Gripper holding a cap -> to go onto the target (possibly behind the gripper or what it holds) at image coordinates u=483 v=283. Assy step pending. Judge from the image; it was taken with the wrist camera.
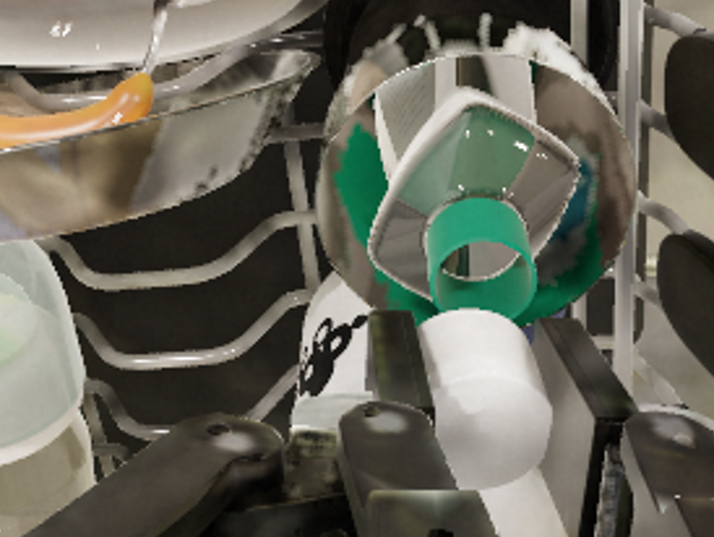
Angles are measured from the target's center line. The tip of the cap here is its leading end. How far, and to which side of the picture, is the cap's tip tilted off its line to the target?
5° to the left
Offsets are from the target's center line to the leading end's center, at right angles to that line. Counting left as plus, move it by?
-5.4 mm
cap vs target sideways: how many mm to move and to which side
5.4 mm, right
